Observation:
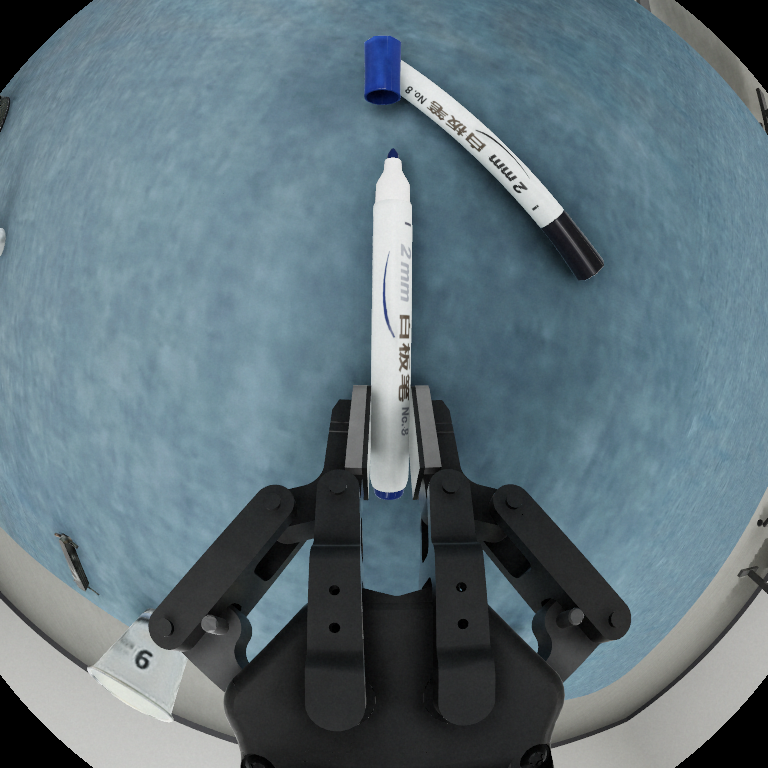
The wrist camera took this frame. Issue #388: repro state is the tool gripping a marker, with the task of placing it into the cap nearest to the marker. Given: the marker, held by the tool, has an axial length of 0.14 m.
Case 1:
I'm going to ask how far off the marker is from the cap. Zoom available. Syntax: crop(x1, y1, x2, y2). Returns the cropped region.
crop(270, 50, 450, 230)
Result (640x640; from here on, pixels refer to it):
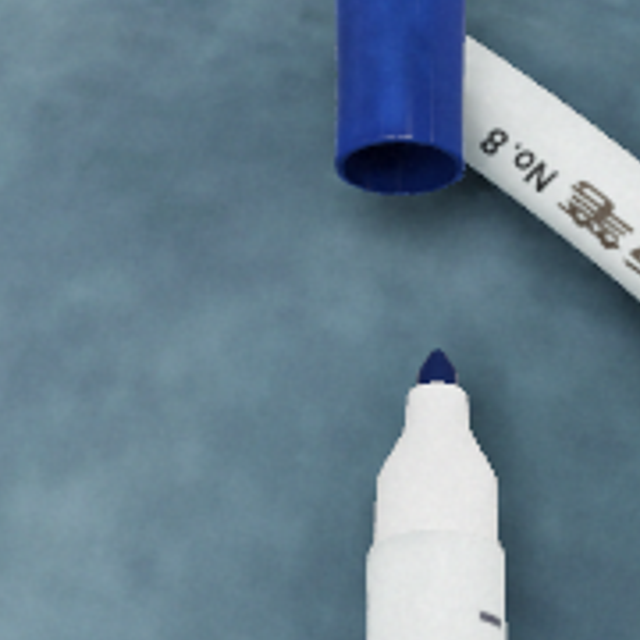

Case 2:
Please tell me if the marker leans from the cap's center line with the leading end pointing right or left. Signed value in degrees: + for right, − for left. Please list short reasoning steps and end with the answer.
Leading end at (437, 352)
30 mm back along its center line: (436, 588)
If it were straight, that would be at (436, 599)
The difference has a component of 1.3 px left
At about 9.3 px/mm, that's 1.3 / 9.3 = 0.1 mm
Its rear end leans asin(0.1 / 30) = 0° that way
=> 0

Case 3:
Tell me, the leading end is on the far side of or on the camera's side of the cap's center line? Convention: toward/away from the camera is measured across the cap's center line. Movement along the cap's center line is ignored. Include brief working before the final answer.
Leading end at (437, 352), cap at (400, 168)
Gap along the axis ≈ 24.4 mm
Pushed straight in, it lands at (437, 177)
Its miss has a component of 8.3 px away from the camera
Scale that way ≈ 3.85 px/mm
Offset = 8.3 / 3.85 = 2.2 mm
=> Far side

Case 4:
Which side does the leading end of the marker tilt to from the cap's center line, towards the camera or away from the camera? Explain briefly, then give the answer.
If it were straight, the marker would be seen about 69° from end-on
It's seen about 59° from end-on
Its rear end leans 69 - 59 = 10° towards the camera, so its leading end points away from the camera
=> Away
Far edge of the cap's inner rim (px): (400, 193)
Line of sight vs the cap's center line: 60 degrees
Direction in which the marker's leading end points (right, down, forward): [0.01, -0.99, -0.16]
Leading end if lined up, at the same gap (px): (398, 346)
